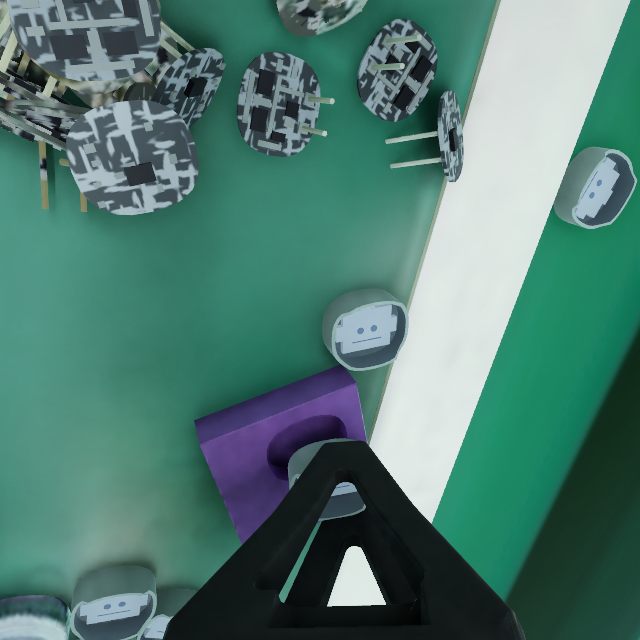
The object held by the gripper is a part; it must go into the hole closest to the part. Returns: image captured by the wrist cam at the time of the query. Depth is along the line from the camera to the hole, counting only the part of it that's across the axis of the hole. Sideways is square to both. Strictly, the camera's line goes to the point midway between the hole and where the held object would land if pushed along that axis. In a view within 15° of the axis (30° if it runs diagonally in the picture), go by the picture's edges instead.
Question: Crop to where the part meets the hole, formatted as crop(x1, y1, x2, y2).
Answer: crop(220, 360, 400, 540)
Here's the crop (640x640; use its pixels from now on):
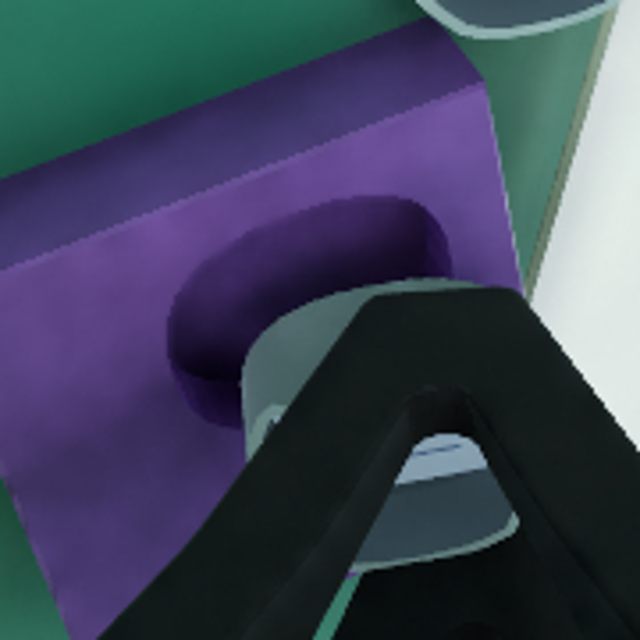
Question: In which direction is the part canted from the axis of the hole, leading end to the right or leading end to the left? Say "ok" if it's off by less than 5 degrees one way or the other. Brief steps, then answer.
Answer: Leading end at (389, 377)
10 mm back along its center line: (403, 456)
If it were straight, that would be at (428, 448)
The difference has a component of 25.4 px to the left
At about 10.82 px/mm, that's 25.4 / 10.82 = 2.3 mm
Its back end leans asin(2.3 / 10) = 13° that way, so its leading end points to the right
Answer: right
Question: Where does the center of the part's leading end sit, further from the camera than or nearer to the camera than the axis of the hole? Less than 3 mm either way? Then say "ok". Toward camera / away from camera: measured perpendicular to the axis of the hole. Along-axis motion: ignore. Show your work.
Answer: Leading end at (389, 377), hole at (314, 314)
Gap along the axis ≈ 6.0 mm
Pushed straight in, it lands at (367, 337)
Its miss has a component of 46.5 px further from the camera
Scale that way ≈ 7.24 px/mm
Offset = 46.5 / 7.24 = 6.4 mm
Answer: further
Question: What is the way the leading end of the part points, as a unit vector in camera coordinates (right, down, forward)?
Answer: [-0.12, -0.47, 0.87]
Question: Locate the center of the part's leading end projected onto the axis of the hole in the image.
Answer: (335, 354)
